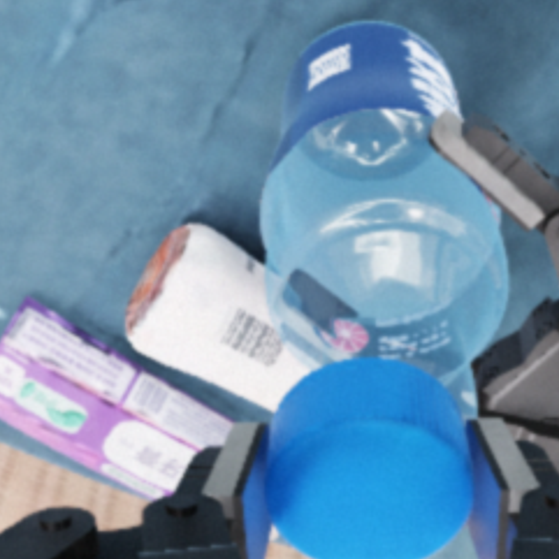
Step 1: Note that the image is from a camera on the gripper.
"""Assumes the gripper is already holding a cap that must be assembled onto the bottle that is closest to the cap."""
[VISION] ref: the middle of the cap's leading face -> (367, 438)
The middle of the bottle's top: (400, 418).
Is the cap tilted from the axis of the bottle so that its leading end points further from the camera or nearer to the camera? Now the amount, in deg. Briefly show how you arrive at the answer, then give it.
Leading end at (367, 438)
20 mm back along its center line: (369, 503)
If it were straight, that would be at (372, 514)
The difference has a component of 10.4 px nearer to the camera
At about 3.2 px/mm, that's 10.4 / 3.2 = 3.2 mm
Its back end leans asin(3.2 / 20) = 9° that way, so its leading end points further from the camera
Answer: further, 9°

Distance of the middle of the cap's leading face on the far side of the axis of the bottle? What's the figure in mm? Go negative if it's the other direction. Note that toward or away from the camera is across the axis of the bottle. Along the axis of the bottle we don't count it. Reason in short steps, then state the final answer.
Leading end at (367, 438), bottle at (400, 418)
Gap along the axis ≈ 5.6 mm
Pushed straight on, it lands at (366, 419)
Its miss has a component of 1.9 px nearer to the camera
Scale that way ≈ 3.25 px/mm
Offset = 1.9 / 3.25 = 0.6 mm
Answer: -0.6

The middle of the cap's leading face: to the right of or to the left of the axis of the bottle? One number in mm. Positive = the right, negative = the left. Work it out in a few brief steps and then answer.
Leading end at (367, 438), bottle at (400, 418)
Gap along the axis ≈ 5.6 mm
Pushed straight on, it lands at (366, 419)
Its miss has a component of 33.6 px to the left
Scale that way ≈ 4.67 px/mm
Offset = 33.6 / 4.67 = 7.2 mm
Answer: -7.2

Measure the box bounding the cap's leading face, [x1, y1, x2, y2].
[270, 356, 464, 509]

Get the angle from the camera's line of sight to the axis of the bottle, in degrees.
46°

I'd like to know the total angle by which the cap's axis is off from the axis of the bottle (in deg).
9°

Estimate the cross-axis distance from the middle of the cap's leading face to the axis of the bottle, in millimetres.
7.2 mm
